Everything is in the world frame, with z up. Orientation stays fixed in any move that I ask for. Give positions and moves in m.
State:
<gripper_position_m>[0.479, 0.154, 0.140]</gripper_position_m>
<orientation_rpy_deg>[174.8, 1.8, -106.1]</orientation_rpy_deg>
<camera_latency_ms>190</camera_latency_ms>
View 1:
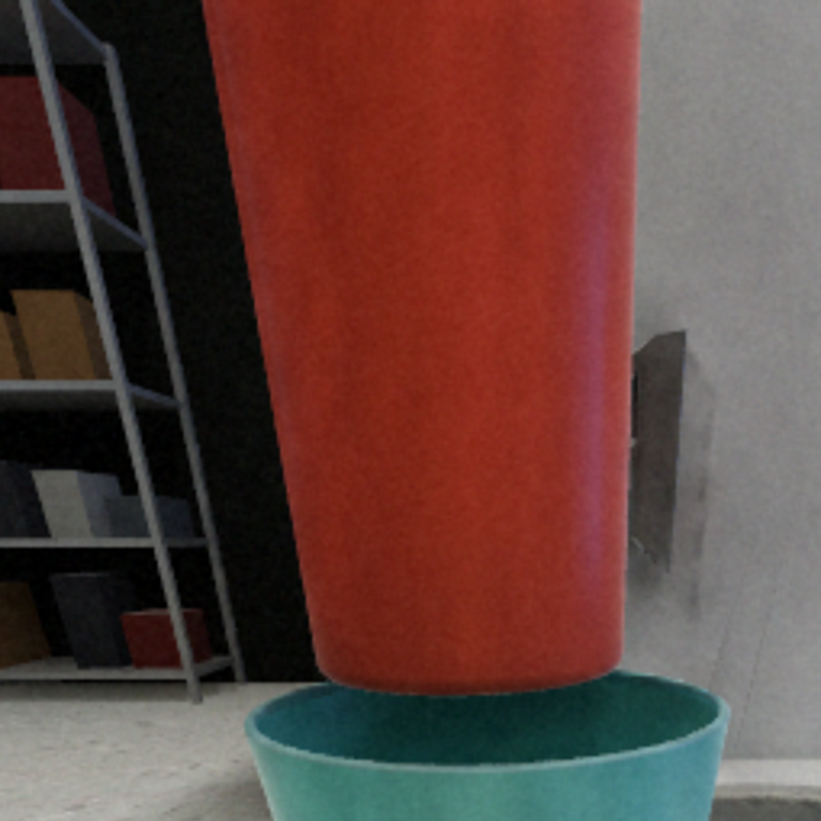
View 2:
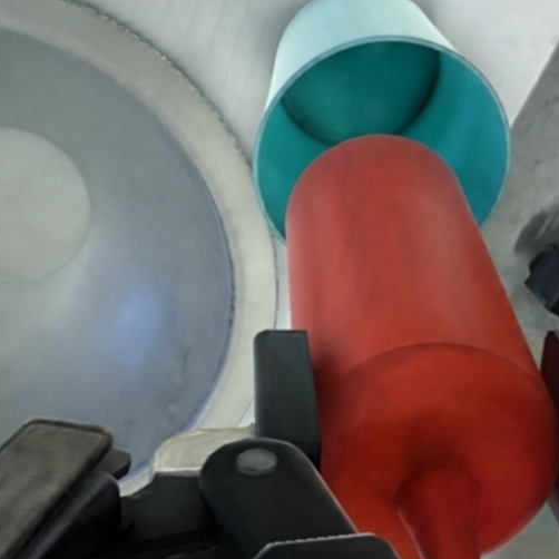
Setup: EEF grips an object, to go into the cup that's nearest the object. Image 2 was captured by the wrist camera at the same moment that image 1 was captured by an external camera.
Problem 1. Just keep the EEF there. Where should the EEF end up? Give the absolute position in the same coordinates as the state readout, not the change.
[0.479, 0.154, 0.140]
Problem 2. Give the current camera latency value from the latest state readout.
190 ms
